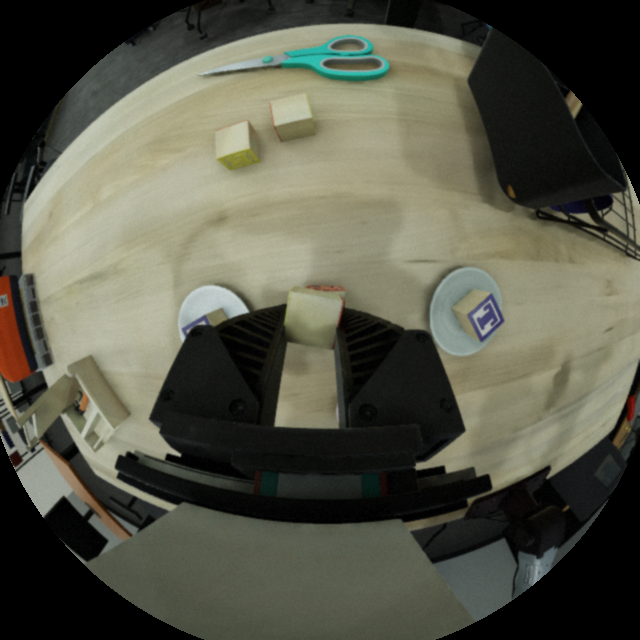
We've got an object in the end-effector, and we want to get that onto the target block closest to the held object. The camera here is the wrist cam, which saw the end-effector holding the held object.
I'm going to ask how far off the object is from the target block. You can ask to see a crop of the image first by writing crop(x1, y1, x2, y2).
crop(240, 270, 350, 380)
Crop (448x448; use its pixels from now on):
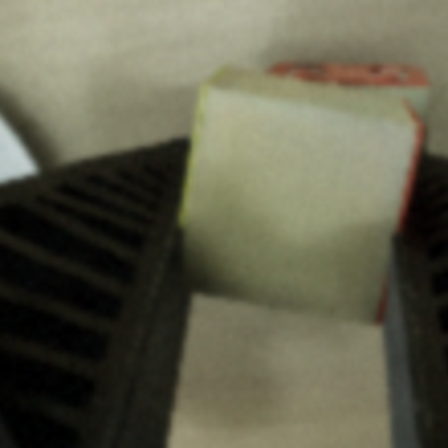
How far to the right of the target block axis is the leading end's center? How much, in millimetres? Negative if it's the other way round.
-6.6
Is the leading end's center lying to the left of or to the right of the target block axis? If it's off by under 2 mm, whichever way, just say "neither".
left
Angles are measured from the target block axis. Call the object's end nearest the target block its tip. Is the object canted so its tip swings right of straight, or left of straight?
Left
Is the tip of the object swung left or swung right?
It's swung left.
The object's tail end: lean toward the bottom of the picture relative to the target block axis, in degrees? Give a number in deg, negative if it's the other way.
0.0
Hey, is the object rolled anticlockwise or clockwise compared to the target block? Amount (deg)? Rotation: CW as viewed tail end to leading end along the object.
9.5 deg clockwise
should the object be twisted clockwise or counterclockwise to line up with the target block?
counterclockwise
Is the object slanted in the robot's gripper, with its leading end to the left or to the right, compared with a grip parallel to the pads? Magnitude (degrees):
0.1 deg left
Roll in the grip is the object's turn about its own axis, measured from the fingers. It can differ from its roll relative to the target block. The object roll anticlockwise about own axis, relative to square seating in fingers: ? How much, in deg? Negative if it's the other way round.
-9.4
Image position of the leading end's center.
(300, 168)
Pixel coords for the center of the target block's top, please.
(341, 167)
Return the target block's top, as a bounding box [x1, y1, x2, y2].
[257, 77, 430, 254]
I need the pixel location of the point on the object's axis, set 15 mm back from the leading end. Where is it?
(297, 187)
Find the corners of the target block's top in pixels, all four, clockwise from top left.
(258, 77), (430, 82), (422, 254), (257, 248)
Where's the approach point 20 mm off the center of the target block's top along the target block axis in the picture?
(336, 193)
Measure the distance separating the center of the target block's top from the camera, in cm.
16.4 cm
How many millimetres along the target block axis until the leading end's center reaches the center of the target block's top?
Can't tell exactly from nearly end-on: about 0 to 11 mm. A look from the side would help.
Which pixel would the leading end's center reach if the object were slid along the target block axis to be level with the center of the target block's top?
(303, 159)
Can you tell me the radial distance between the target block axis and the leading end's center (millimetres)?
6.7
